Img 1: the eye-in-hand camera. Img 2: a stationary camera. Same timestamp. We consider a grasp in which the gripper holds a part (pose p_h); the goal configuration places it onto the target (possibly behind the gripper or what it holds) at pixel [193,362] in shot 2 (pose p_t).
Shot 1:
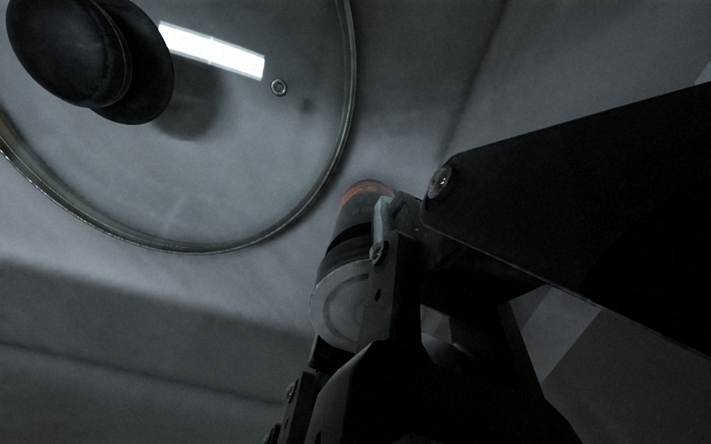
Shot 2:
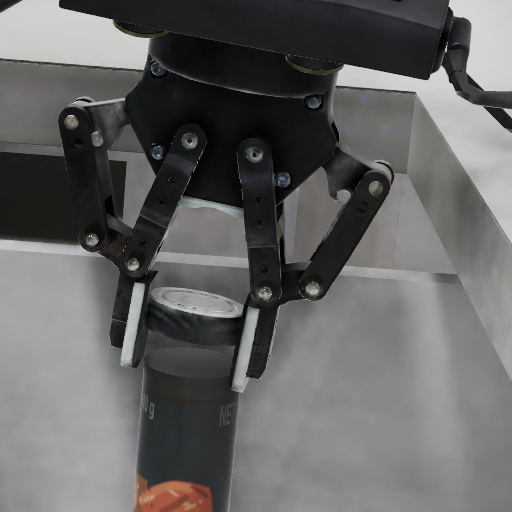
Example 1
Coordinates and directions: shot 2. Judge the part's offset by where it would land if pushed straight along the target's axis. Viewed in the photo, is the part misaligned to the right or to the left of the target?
Left
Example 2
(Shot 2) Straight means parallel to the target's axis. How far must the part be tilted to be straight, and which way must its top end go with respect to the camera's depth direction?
4 degrees, top end toward the camera
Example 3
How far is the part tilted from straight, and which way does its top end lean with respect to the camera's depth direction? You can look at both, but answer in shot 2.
4 degrees, top end away from the camera
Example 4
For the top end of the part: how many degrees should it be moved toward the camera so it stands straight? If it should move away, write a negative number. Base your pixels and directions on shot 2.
+4°
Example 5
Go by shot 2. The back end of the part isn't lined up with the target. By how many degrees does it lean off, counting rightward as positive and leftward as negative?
+6°
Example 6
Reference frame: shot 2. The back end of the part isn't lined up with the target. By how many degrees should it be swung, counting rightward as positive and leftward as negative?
-6°
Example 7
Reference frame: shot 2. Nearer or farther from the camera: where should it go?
farther
